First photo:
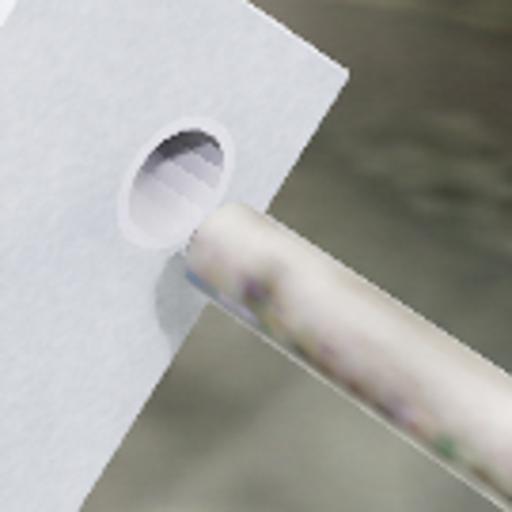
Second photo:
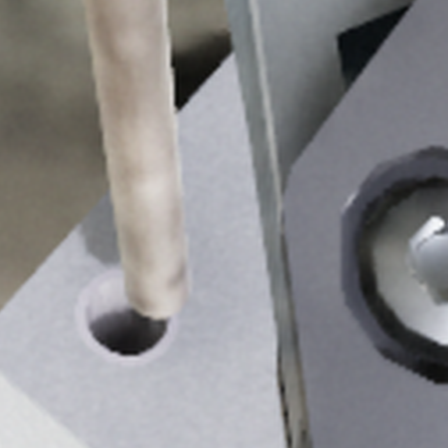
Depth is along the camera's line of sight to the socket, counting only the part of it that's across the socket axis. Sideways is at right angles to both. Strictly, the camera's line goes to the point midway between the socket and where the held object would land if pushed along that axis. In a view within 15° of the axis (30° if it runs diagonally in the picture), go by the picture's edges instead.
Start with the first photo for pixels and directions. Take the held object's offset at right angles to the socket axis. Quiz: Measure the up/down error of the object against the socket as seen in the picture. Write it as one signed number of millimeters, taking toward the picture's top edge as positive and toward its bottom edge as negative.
-2.0 mm
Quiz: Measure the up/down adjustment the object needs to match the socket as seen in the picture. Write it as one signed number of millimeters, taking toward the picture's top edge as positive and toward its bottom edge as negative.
+2.0 mm
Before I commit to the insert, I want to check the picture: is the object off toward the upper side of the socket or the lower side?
It's off toward the lower side in the picture.
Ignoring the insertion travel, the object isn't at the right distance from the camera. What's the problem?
It's too close to the camera.
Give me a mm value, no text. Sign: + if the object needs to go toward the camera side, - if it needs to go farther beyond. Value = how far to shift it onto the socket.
-3.7
